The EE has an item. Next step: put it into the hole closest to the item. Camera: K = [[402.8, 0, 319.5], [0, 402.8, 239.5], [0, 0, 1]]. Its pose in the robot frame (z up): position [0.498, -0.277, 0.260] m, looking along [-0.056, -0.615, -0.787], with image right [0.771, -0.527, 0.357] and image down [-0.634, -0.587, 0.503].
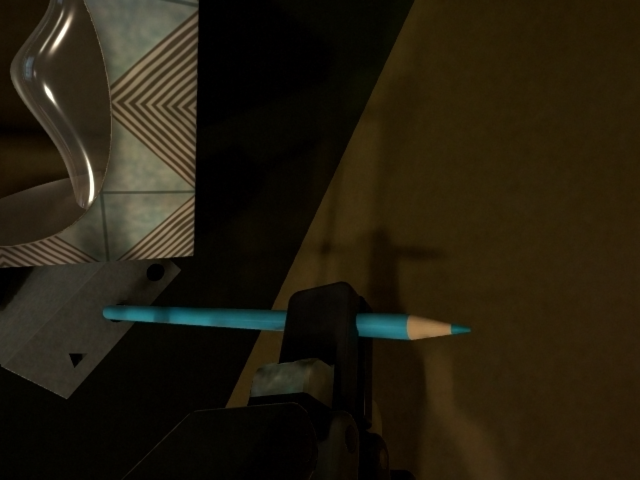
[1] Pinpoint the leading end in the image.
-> (108,312)

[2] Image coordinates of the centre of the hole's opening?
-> (118,313)

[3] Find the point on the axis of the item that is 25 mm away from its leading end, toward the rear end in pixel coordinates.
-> (137,313)

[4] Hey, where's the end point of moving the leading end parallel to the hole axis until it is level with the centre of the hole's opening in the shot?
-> (107,310)

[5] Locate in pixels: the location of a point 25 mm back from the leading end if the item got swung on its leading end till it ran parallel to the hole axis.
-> (127,327)

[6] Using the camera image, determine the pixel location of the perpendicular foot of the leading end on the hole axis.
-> (119,314)

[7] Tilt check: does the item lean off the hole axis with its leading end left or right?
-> left

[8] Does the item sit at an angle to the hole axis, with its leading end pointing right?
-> no

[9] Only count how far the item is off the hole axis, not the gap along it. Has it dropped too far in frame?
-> No

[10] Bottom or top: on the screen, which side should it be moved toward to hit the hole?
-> bottom

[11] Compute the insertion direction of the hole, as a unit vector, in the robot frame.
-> [-0.48, 0.03, -0.88]

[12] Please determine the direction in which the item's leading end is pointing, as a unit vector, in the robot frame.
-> [-0.71, 0.04, -0.70]

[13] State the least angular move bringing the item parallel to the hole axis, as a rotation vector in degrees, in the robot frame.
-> [-1, -16, 0]

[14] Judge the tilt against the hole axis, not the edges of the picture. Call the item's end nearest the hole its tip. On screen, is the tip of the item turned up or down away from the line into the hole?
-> down

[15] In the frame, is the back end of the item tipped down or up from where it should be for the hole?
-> up
